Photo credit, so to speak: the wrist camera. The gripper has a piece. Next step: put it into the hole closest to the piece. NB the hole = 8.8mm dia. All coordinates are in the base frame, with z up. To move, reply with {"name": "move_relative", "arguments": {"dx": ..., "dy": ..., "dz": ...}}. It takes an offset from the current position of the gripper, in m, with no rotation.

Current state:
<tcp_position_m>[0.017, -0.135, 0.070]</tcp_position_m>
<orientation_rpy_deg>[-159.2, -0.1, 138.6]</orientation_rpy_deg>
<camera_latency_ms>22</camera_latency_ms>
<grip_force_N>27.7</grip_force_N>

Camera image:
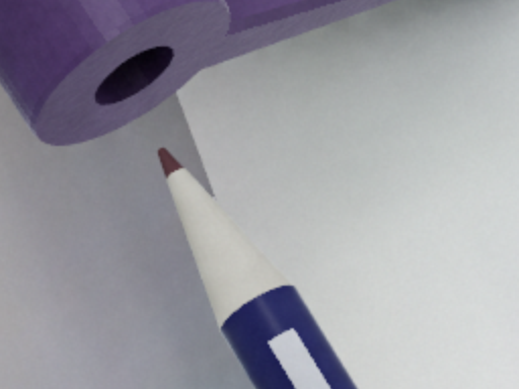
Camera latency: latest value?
22 ms
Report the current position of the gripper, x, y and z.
[0.017, -0.135, 0.070]
